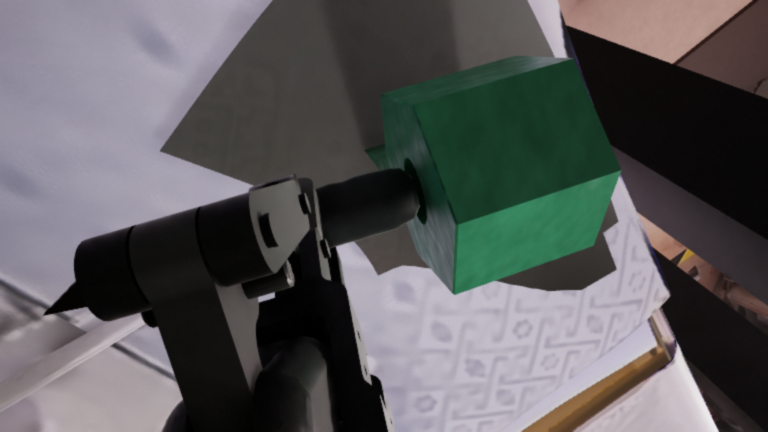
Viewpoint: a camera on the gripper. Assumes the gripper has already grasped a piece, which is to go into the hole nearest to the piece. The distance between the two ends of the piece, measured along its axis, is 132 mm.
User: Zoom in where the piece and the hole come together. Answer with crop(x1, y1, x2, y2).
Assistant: crop(300, 90, 460, 250)
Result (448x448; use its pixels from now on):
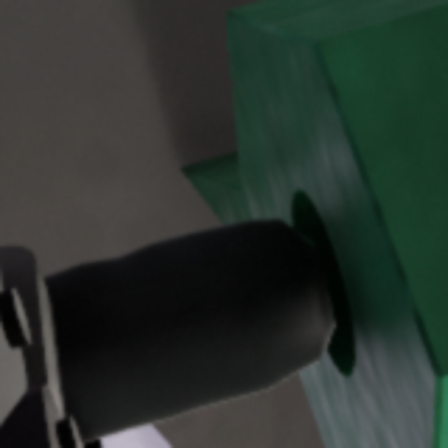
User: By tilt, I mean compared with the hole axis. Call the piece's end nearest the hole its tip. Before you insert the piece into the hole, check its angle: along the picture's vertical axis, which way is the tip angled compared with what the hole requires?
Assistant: Down
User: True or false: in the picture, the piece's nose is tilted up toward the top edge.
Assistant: False
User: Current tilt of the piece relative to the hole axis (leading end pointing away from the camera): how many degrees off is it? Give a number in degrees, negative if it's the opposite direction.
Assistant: -7
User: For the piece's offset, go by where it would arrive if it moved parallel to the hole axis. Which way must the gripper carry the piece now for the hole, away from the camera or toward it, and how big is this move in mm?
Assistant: Away from the camera, 6.2 mm.
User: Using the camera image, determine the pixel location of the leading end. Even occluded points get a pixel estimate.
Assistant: [324, 286]
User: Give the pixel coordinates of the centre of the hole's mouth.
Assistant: [322, 284]
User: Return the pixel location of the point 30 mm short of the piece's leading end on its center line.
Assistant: [88, 352]
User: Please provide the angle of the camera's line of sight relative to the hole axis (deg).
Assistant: 77 degrees
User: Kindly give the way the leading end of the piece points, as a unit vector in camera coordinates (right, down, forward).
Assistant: [0.96, -0.27, 0.05]
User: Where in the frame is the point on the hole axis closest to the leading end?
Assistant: [313, 287]
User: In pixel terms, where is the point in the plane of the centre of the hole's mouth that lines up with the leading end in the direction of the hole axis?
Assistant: [334, 282]
